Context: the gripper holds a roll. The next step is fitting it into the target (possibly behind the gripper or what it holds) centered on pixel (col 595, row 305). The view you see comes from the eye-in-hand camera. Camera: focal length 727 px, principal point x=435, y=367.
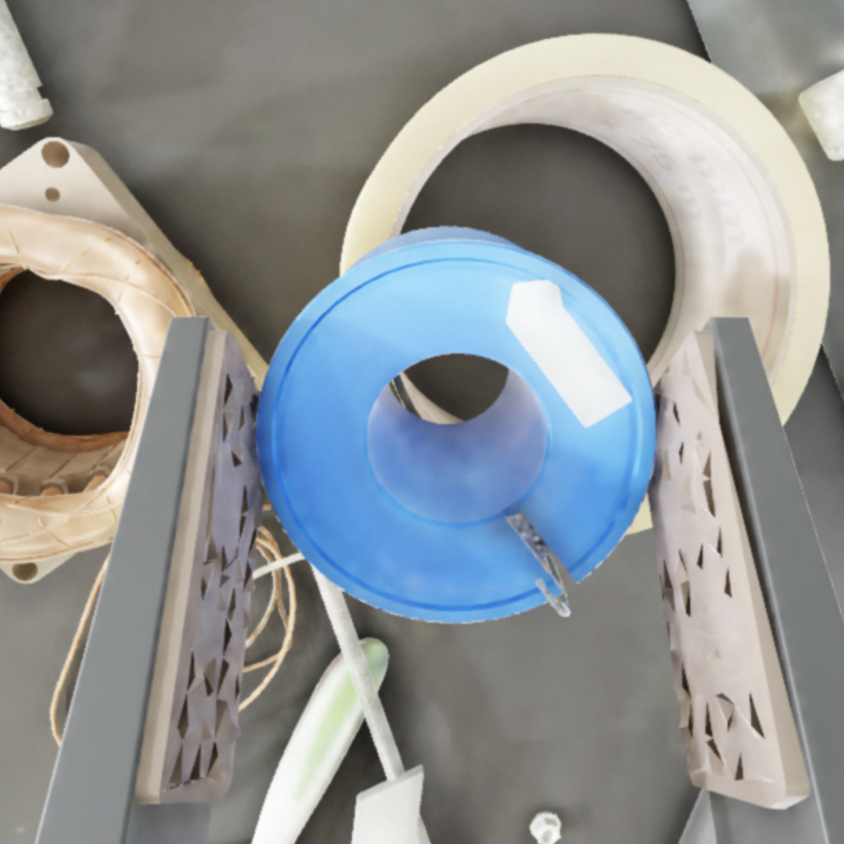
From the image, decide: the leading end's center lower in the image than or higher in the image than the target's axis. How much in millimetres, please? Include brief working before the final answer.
Leading end at x=447, y=364, target at x=595, y=305
Gap along the axis ≈ 5.4 mm
Pushed straight in, it lands at x=443, y=359
Its miss has a component of 51.1 px down in the image
Scale that way ≈ 5.19 px/mm
Offset = 51.1 / 5.19 = 9.8 mm
Answer: 9.8 mm lower

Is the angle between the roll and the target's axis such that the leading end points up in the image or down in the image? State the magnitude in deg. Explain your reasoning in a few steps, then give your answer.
Leading end at x=447, y=364
30 mm back along its center line: x=453, y=411
If it were straight, that would be at x=476, y=406
The difference has a component of 4.6 px down in the image
At about 6.8 px/mm, that's 4.6 / 6.8 = 0.7 mm
Its back end leans asin(0.7 / 30) = 1° that way, so its leading end points up in the image
Answer: 1° up
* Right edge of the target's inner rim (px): x=789, y=302
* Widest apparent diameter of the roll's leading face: 272 px
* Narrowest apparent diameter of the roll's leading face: 263 px
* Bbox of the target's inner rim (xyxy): [388, 86, 789, 500]
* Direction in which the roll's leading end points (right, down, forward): [-0.01, -0.22, 0.97]
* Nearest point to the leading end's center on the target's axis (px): x=605, y=308
